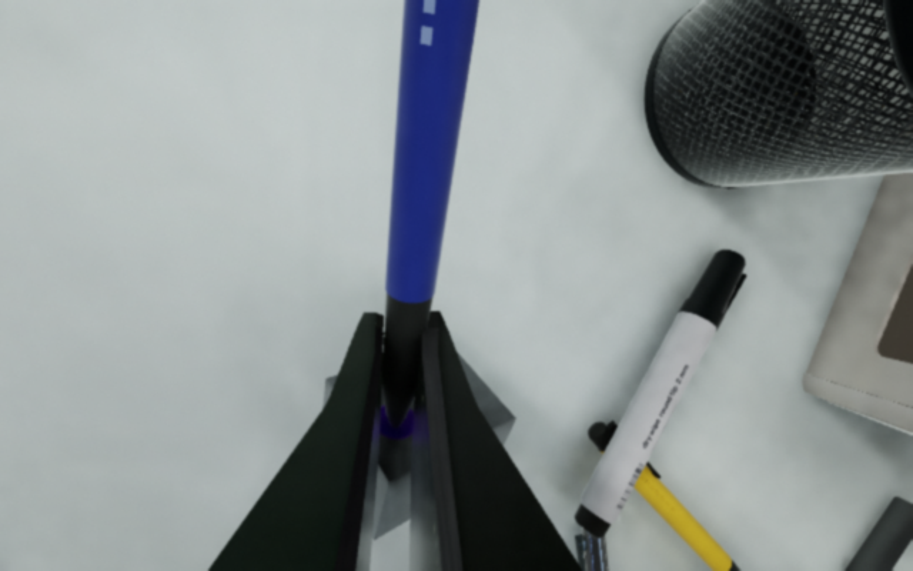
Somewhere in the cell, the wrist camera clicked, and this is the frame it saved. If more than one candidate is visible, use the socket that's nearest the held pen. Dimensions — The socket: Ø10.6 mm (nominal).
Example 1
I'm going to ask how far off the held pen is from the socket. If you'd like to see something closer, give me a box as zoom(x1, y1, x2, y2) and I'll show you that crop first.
zoom(300, 330, 460, 490)
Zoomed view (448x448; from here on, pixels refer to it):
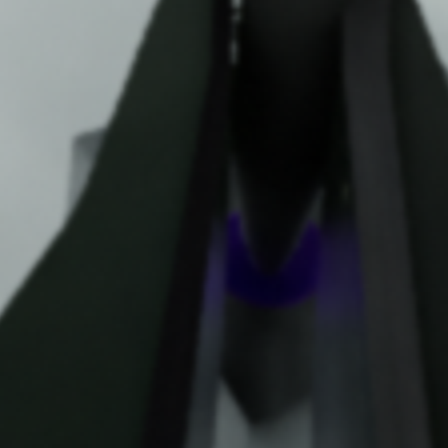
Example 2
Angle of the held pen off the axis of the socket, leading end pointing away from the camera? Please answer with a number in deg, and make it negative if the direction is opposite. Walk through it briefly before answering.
If it were straight, the held pen would be seen about 38° from end-on
It's seen about 39° from end-on
Its rear end leans 39 - 38 = 1° away from the camera, so its leading end points toward the camera
Final answer: -1
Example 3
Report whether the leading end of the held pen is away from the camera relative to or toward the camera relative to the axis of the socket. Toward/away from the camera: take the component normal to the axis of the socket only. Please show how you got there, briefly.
Leading end at (269, 264), socket at (269, 254)
Gap along the axis ≈ 0.7 mm
Pushed straight in, it lands at (268, 268)
Its miss has a component of 14.1 px toward the camera
Scale that way ≈ 8.89 px/mm
Offset = 14.1 / 8.89 = 1.6 mm
Final answer: toward
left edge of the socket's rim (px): (213, 242)
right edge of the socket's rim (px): (324, 266)
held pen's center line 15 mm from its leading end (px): (281, 150)
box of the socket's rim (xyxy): [212, 209, 324, 303]
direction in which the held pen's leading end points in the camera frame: [-0.15, 0.82, 0.55]
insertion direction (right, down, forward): [-0.23, 0.80, 0.55]
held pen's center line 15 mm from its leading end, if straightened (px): (295, 153)
